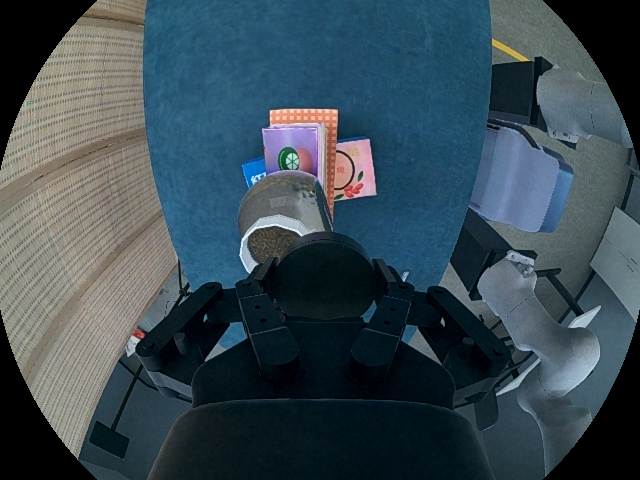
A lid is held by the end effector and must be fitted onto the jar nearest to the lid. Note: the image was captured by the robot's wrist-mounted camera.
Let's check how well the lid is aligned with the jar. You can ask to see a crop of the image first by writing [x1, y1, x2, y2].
[190, 80, 510, 400]
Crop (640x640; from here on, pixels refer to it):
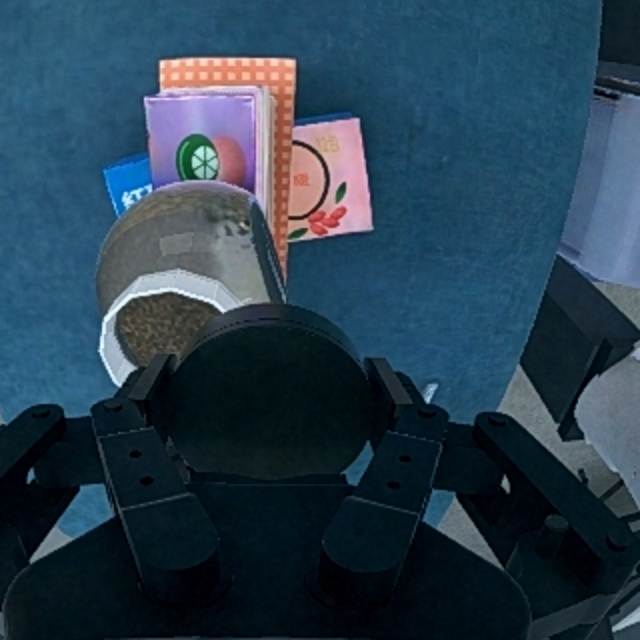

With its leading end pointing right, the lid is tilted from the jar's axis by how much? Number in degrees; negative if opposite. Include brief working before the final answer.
Leading end at (269, 392)
10 mm back along its center line: (269, 409)
If it were straight, that would be at (269, 413)
The difference has a component of 0.7 px left
At about 3.13 px/mm, that's 0.7 / 3.13 = 0.2 mm
Its tail end leans asin(0.2 / 10) = 1° that way, so its leading end points right
=> 1

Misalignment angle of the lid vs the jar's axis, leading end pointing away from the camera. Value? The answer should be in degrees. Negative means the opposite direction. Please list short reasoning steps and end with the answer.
Leading end at (269, 392)
10 mm back along its center line: (269, 409)
If it were straight, that would be at (269, 413)
The difference has a component of 3.4 px towards the camera
At about 2.29 px/mm, that's 3.4 / 2.29 = 1.5 mm
Its tail end leans asin(1.5 / 10) = 9° that way, so its leading end points away from the camera
=> 9

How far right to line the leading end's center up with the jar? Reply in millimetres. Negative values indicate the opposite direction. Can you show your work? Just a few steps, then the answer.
Leading end at (269, 392), jar at (174, 358)
Gap along the axis ≈ 14.6 mm
Pushed straight on, it lands at (270, 365)
Its miss has a component of 96.5 px right
Scale that way ≈ 2.77 px/mm
Offset = 96.5 / 2.77 = 34.8 mm
=> -34.8

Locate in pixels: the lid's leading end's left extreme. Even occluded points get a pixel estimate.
(173, 375)

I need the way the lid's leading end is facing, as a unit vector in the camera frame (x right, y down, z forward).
[0.03, -0.40, 0.92]

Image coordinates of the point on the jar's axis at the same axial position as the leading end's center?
(166, 384)

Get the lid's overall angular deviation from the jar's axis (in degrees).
9 degrees
